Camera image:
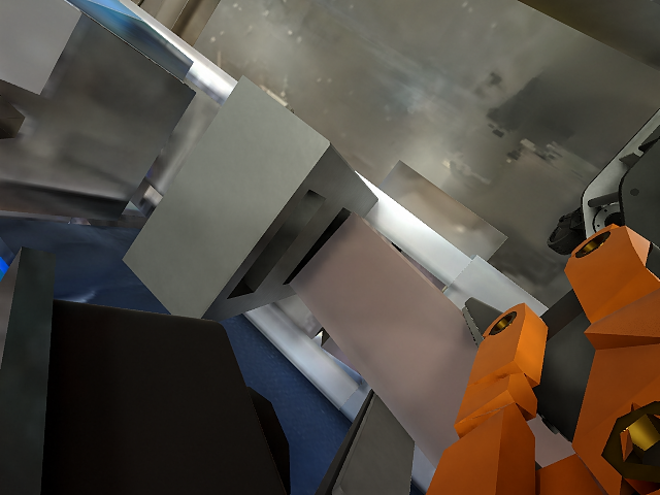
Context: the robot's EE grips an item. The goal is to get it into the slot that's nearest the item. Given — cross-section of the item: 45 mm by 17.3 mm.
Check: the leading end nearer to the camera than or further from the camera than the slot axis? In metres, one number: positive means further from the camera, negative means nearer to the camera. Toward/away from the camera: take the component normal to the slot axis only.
0.0001

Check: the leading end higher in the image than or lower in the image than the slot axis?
Higher

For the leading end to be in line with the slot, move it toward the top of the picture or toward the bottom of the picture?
Down

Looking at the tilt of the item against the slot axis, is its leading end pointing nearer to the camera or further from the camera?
Further

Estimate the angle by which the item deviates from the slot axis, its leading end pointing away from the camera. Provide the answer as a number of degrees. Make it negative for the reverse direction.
11

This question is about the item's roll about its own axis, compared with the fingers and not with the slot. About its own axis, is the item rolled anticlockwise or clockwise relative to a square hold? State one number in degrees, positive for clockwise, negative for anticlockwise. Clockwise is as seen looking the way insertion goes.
0

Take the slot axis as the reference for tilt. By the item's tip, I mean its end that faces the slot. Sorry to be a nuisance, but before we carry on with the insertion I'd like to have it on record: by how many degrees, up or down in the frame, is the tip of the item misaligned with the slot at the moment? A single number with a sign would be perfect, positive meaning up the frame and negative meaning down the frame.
+6°

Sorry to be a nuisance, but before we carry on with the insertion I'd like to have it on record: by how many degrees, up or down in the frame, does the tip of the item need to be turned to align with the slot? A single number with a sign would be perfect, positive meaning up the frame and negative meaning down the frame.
-6°

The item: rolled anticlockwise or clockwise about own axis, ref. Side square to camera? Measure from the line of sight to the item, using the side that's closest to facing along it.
Anticlockwise

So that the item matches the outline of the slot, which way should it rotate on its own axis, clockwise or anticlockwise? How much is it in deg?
Clockwise, 1 degree

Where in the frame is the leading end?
[328, 251]

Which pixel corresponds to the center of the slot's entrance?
[317, 247]

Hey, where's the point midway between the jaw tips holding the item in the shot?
[438, 365]

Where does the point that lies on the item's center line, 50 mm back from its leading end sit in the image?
[403, 333]

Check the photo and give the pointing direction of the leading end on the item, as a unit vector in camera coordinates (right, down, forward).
[-0.62, -0.67, 0.40]

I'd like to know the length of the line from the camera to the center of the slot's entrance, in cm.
15.0 cm

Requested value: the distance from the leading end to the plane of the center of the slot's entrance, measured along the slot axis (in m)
0.0050 m

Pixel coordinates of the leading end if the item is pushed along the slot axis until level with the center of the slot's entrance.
[320, 244]
